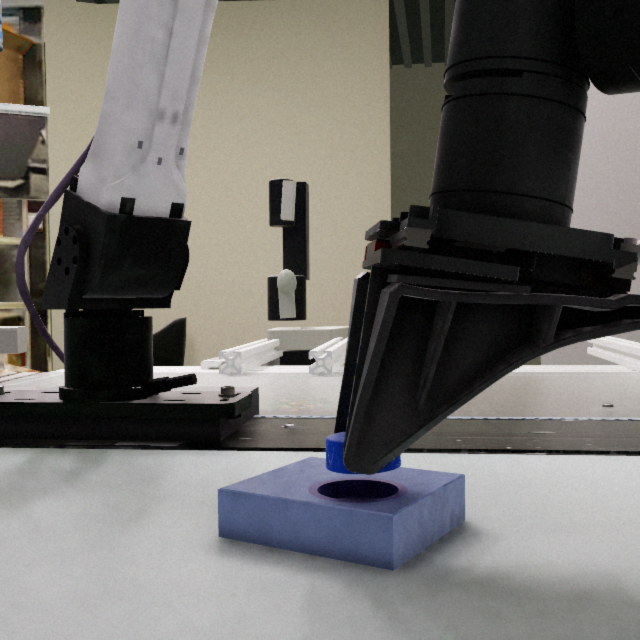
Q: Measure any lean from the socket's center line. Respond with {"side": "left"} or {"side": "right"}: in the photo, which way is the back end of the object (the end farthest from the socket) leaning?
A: {"side": "left"}
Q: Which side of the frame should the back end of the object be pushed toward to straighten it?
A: Right
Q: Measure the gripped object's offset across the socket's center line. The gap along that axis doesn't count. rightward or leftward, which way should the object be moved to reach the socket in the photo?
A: leftward
